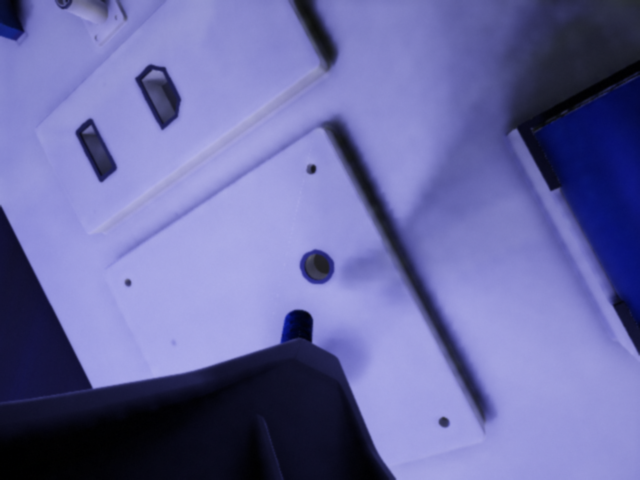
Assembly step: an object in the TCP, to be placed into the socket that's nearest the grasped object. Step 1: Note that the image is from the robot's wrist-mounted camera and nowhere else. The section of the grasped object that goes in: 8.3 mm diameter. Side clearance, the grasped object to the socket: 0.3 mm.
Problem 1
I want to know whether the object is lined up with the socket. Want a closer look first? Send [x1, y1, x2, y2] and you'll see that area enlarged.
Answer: [220, 220, 390, 390]
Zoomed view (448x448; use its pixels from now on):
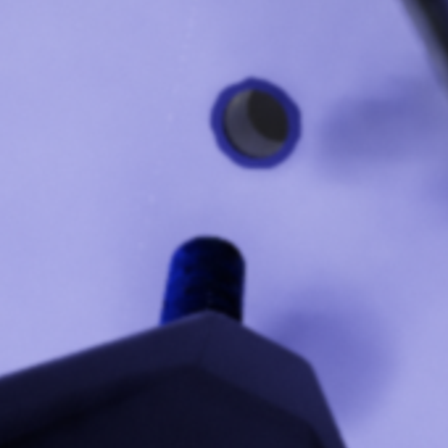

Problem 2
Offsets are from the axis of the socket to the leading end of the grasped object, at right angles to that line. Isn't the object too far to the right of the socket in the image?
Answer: Yes

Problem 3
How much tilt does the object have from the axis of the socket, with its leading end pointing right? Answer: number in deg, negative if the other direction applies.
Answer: -17

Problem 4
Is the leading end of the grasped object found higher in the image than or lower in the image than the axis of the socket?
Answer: Lower

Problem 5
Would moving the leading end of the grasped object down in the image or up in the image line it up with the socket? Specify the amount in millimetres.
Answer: Up, 12 mm

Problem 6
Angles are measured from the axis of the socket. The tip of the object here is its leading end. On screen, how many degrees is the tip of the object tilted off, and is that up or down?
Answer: 14°, up

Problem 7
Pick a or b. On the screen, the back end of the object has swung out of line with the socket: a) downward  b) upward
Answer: a

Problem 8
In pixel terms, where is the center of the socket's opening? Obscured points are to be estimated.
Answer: (255, 124)

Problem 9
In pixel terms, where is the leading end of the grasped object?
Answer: (207, 265)

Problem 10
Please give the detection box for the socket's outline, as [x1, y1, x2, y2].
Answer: [222, 89, 288, 158]

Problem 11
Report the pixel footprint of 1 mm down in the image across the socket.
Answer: 7.8

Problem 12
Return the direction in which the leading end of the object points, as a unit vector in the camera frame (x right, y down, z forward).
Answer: [0.03, -0.38, 0.92]

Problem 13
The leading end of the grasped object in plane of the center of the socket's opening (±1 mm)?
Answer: No

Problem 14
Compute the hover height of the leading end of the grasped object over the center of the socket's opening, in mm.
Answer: 19 mm

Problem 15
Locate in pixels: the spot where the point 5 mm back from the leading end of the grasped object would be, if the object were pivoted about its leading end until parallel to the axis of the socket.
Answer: (189, 282)

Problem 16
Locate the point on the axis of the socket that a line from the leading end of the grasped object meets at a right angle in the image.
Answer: (197, 161)

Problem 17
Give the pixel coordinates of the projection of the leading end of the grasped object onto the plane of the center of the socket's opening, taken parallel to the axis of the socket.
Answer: (263, 214)
